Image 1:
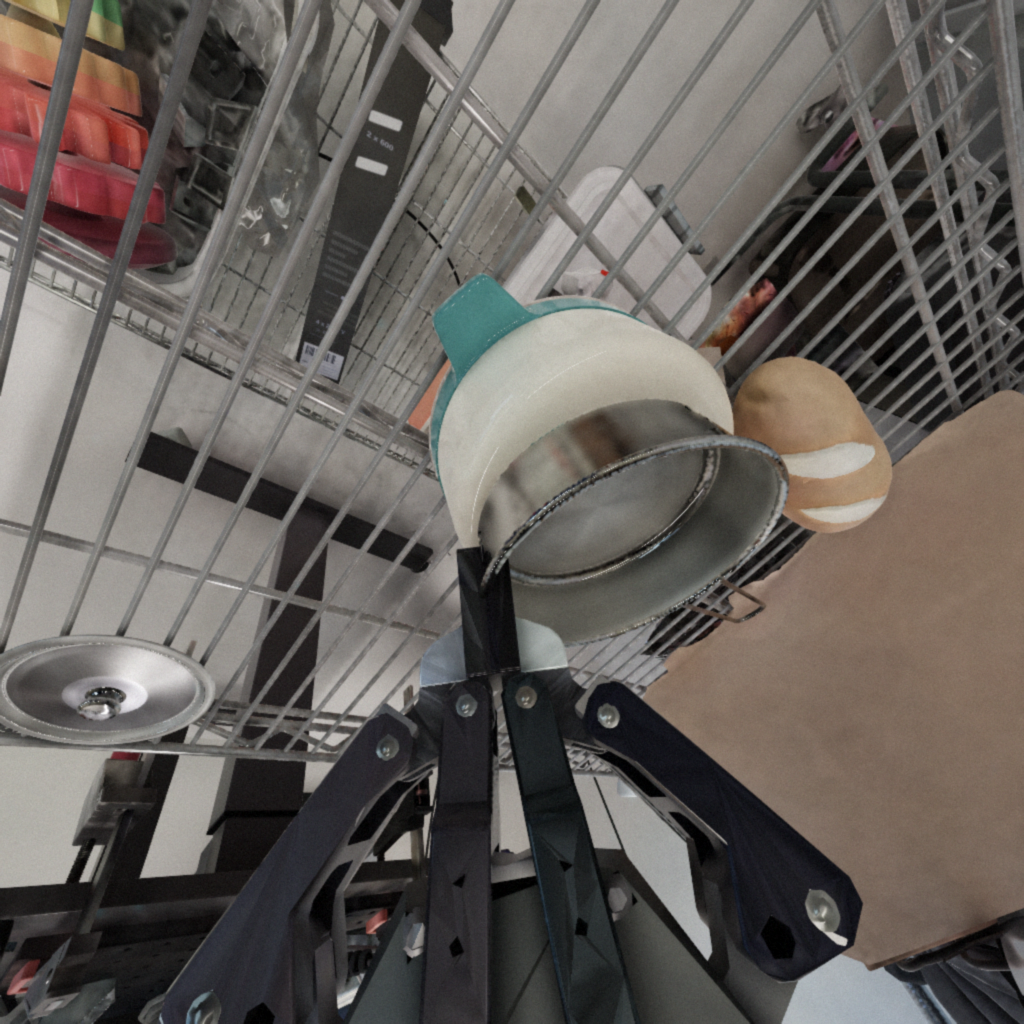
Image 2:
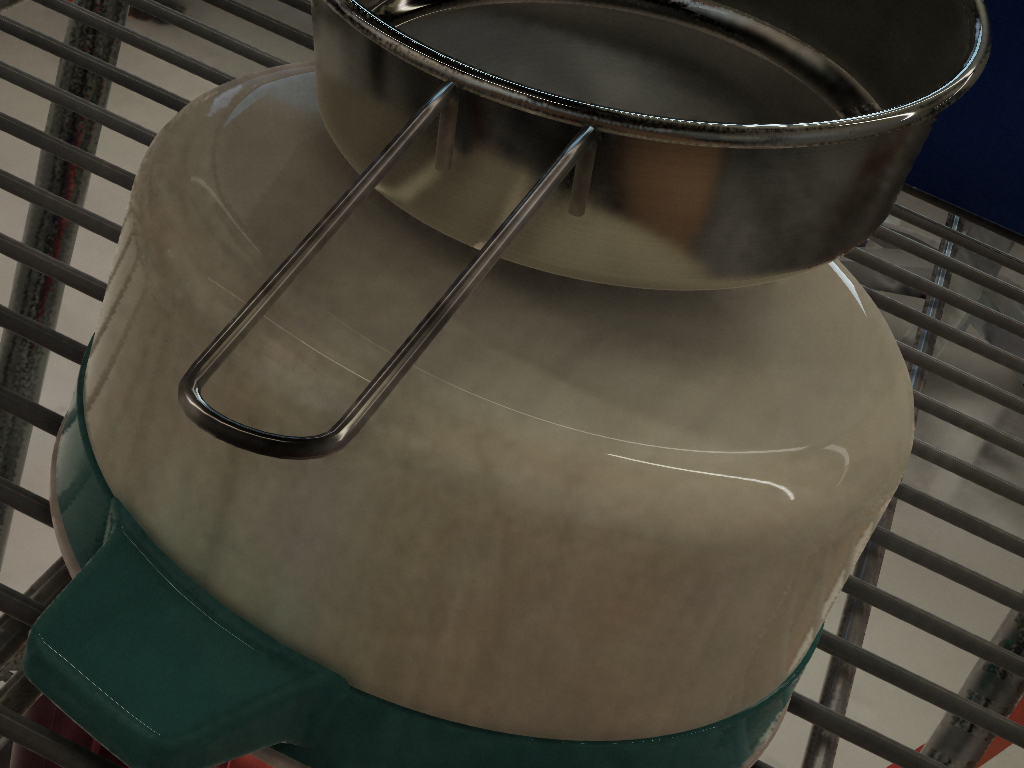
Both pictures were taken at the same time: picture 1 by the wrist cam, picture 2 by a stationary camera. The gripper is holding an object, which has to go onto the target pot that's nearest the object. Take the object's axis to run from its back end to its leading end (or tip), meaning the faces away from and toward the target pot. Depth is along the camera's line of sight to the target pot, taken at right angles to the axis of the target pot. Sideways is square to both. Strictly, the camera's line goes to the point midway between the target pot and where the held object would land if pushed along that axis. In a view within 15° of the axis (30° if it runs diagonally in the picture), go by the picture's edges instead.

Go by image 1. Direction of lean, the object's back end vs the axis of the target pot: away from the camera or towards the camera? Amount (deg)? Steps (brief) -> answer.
If it were straight, the object would be seen about 44° from end-on
It's seen about 55° from end-on
Its back end leans 55 - 44 = 11° away from the camera, so its leading end points towards the camera
Final answer: 11° away
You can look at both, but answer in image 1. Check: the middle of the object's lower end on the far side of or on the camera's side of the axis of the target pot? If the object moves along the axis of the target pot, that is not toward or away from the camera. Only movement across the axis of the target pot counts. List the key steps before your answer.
Image 1: leading end at (596, 503), target pot at (606, 497)
Image 2: leading end at (607, 129), target pot at (558, 235)
Let g be the gap along the axis, d the offset away from image 1's camera, and s the offset to the right in image 1
s ≈ -4.3 mm
In image 1 it looks -0.5 mm out along the axis: 0.7 g + 0.71 d + 0.01 s = -0.5
In image 2 it looks 17.5 mm out along the axis: 0.9 g - 0.41 d - 0.16 s = 17.5
Solving: g = 12.7 mm, d = -13.2 mm
Final answer: camera's side
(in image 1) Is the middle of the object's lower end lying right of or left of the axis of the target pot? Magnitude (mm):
4.3 mm left
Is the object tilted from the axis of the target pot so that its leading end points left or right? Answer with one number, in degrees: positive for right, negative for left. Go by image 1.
+6
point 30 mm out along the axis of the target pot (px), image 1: (646, 545)
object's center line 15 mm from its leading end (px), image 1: (615, 535)
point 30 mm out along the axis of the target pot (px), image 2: (630, 54)
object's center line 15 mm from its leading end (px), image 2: (625, 39)
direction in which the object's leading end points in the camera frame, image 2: [-0.15, 0.78, 0.61]
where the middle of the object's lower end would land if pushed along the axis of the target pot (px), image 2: (578, 201)
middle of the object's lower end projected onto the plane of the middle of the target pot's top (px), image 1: (582, 484)
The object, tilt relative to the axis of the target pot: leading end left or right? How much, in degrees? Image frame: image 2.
9° right
